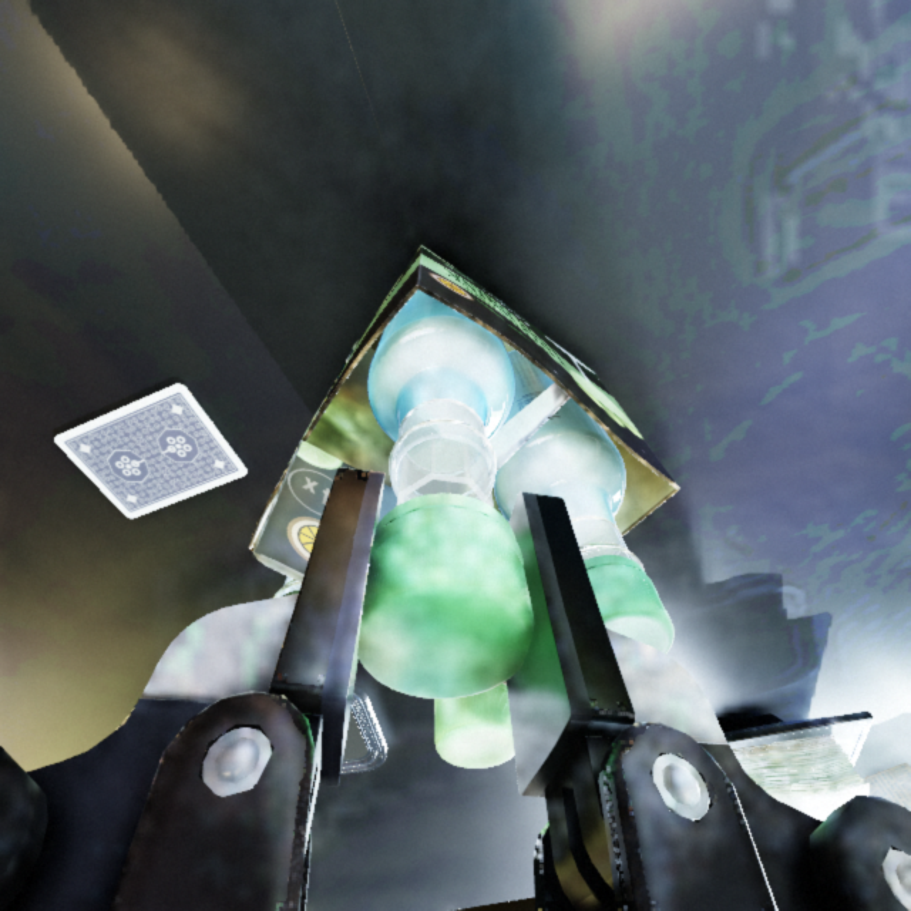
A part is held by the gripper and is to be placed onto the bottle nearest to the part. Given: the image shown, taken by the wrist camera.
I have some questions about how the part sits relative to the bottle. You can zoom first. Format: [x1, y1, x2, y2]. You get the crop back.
[300, 360, 650, 710]
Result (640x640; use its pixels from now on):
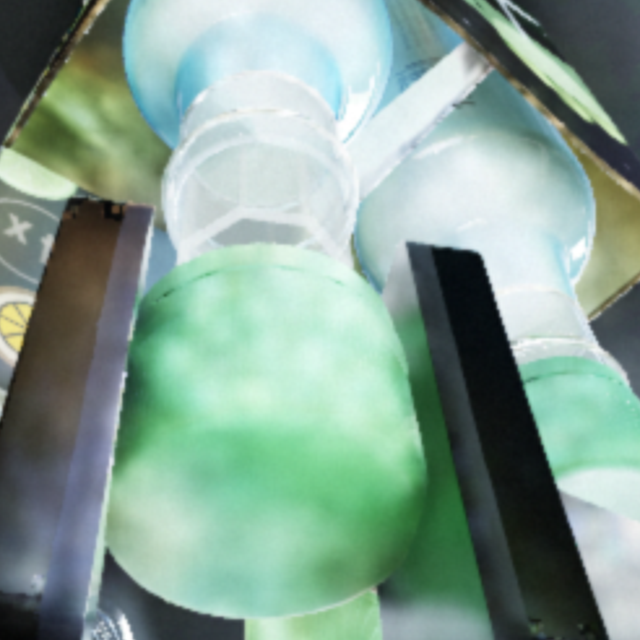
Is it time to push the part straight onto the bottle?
Not yet. Move the part 4.3 mm farther from the camera. Then push it straight on.
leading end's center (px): (261, 352)
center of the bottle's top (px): (261, 283)
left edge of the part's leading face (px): (125, 355)
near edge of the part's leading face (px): (259, 241)
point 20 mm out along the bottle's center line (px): (263, 416)
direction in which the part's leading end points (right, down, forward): [-0.03, -0.50, 0.86]
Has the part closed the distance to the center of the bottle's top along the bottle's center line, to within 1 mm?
no
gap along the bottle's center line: 16.2 mm
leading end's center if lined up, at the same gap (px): (262, 387)
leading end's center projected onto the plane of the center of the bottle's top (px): (260, 251)
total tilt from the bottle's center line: 0 degrees
